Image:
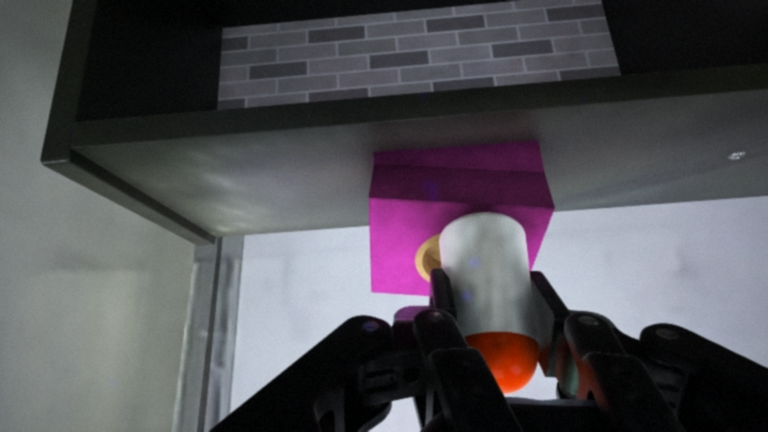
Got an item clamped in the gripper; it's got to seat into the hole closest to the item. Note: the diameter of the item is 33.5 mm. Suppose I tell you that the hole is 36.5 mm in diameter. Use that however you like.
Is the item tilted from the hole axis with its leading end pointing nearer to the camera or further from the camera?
nearer
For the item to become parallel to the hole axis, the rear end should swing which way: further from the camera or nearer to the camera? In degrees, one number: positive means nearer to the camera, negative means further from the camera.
9
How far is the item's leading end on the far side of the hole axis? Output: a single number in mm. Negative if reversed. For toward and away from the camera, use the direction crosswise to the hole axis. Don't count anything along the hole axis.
-24
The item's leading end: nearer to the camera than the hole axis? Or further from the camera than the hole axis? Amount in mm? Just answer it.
24 mm nearer
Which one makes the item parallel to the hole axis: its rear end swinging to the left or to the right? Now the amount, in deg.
0°
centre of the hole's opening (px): [462, 262]
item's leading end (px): [480, 234]
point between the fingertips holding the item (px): [482, 292]
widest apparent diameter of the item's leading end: 83 px
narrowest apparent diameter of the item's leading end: 45 px
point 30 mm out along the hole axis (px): [466, 319]
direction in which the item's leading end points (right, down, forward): [0.04, -0.80, 0.60]
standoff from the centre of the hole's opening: 7 mm
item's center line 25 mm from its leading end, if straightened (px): [486, 284]
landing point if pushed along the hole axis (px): [479, 222]
